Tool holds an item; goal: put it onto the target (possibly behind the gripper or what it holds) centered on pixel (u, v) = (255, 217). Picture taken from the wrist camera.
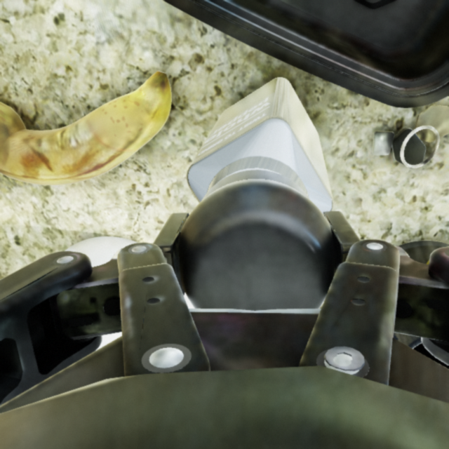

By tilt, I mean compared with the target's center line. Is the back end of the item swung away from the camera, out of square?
No

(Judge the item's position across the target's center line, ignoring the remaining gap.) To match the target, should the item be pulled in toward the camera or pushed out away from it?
Pulled in

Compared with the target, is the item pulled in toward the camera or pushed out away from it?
Pushed out

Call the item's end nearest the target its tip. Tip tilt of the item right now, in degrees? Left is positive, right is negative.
+4°

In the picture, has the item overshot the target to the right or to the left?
It has overshot to the right.

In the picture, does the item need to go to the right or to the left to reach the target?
It needs to go to the left.

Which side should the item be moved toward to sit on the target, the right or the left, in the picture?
left
